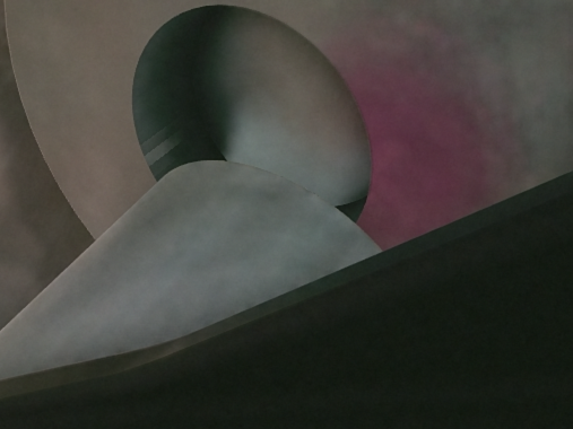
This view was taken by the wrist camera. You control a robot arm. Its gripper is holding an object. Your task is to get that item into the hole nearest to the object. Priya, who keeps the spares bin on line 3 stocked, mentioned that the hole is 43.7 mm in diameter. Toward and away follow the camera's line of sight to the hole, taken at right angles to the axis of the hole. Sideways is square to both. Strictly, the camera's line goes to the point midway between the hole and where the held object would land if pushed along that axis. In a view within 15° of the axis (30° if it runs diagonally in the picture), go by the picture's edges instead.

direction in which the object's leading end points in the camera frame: [0.57, -0.65, 0.50]
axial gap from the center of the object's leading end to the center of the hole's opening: 18.6 mm
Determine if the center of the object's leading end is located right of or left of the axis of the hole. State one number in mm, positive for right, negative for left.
18.2
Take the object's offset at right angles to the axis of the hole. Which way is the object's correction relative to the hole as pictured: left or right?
Left
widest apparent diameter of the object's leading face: 320 px
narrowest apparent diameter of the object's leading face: 176 px
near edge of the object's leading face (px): (366, 222)
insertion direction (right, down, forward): [0.54, -0.57, 0.62]
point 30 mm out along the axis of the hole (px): (122, 250)
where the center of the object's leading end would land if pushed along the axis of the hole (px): (332, 217)
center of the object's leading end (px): (275, 286)
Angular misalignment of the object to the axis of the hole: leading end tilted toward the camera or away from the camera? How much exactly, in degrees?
toward, 8°
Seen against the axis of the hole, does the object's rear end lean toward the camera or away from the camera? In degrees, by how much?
away, 8°
